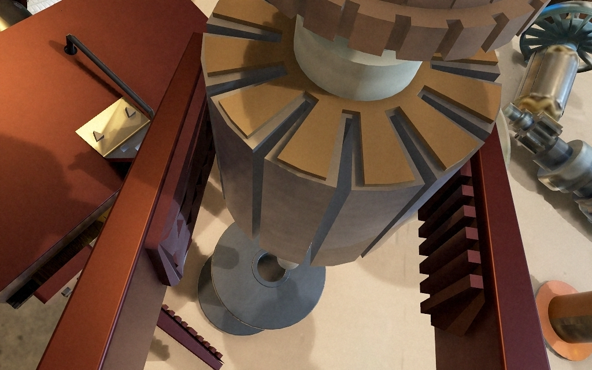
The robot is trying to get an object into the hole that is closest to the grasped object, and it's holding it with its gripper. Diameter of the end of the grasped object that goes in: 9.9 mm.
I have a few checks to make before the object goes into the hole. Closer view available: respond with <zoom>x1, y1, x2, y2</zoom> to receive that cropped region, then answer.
<zoom>230, 220, 330, 320</zoom>
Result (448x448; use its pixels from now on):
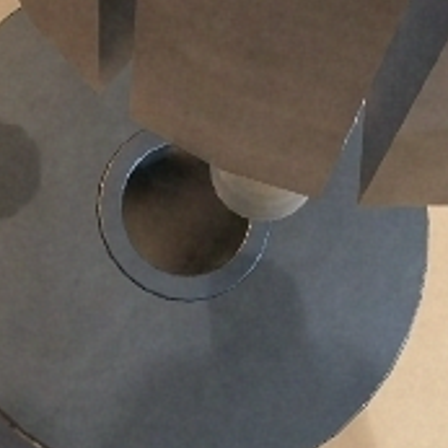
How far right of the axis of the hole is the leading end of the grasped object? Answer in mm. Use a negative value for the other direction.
1.5
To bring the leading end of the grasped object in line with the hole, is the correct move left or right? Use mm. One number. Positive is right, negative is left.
-1.5
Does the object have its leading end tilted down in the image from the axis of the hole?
yes
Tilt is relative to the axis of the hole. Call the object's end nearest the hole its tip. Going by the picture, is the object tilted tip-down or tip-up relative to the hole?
tip-down
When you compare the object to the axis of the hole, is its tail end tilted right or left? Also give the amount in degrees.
left, 13 deg
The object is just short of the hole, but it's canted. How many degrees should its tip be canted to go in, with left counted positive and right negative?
+13°
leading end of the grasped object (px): (262, 171)
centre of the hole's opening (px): (186, 208)
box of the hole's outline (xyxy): [122, 143, 249, 274]
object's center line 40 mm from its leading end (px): (307, 30)
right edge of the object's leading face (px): (315, 171)
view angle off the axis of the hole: 19 deg
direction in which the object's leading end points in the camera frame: [-0.10, 0.42, 0.90]
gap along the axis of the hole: 21.9 mm
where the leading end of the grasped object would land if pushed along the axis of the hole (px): (199, 215)
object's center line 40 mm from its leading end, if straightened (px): (423, 57)
